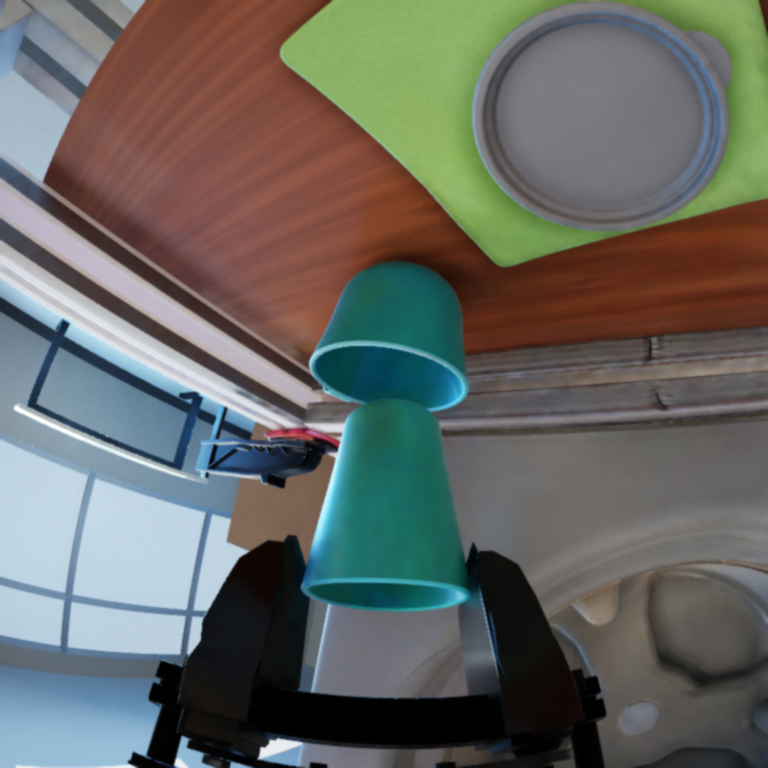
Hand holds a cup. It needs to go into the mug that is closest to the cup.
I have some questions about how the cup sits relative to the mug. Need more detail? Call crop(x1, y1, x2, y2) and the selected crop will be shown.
crop(200, 210, 610, 620)
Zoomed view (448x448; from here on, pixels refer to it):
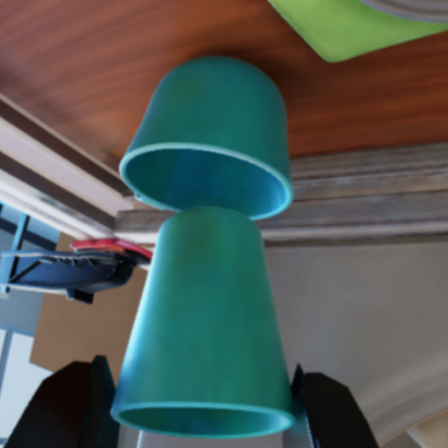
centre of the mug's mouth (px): (205, 190)
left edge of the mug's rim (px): (124, 176)
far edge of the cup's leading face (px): (206, 265)
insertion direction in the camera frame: [0.17, -0.91, 0.38]
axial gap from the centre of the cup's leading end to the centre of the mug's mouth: 19.4 mm
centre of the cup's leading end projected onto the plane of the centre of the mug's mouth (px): (220, 177)
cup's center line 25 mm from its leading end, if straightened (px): (195, 323)
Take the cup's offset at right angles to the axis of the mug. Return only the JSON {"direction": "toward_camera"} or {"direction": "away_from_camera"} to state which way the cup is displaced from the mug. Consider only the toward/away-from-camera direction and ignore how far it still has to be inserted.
{"direction": "toward_camera"}
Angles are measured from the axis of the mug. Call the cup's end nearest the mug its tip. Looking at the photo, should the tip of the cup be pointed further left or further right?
It should be pointed further right.
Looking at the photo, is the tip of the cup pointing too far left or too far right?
It's pointing too far left.
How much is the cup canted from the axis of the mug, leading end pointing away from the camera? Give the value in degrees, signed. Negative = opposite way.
20
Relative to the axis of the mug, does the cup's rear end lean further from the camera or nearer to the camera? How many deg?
20 deg nearer
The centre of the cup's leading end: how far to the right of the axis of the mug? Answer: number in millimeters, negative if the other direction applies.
4.1
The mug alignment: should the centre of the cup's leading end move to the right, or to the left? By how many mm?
4.1 mm left
